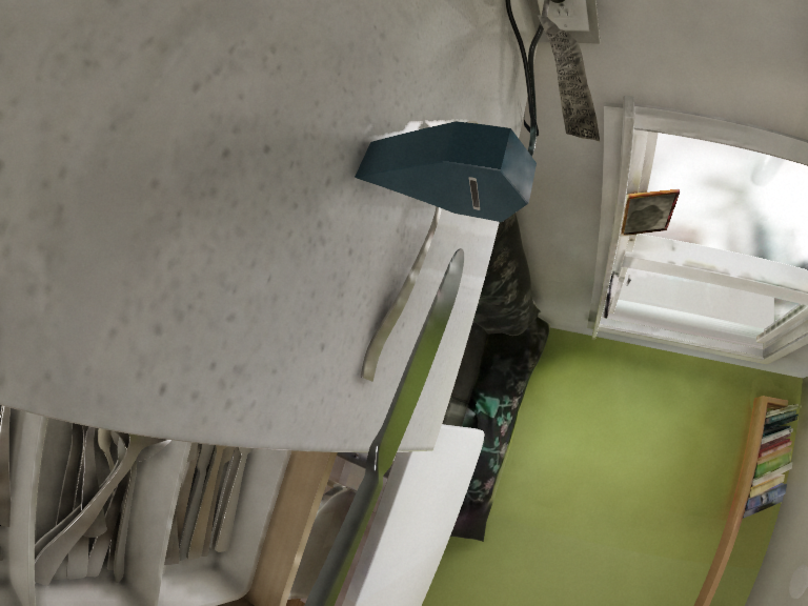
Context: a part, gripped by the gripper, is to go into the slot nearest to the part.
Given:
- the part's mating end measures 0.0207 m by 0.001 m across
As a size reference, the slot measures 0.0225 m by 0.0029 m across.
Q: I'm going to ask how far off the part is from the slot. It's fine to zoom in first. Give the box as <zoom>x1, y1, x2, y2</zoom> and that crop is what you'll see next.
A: <zoom>320, 120, 640, 440</zoom>
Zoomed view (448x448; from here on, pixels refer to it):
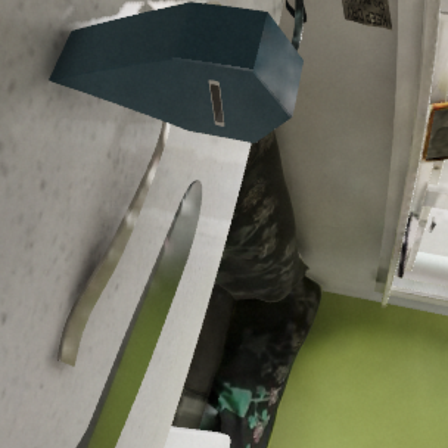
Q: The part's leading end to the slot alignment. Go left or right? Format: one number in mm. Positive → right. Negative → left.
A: -3
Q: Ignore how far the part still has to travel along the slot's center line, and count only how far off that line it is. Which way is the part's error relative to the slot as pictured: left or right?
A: Right
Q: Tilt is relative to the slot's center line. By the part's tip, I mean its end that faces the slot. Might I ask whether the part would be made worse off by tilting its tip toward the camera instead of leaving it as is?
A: No
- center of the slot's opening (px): [217, 104]
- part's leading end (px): [201, 188]
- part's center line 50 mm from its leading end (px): [152, 316]
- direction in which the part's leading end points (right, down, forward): [0.34, -0.73, 0.59]
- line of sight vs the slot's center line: 58 degrees
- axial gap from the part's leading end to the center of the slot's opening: 30 mm
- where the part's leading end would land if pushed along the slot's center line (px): [223, 110]
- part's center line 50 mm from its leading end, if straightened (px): [153, 343]
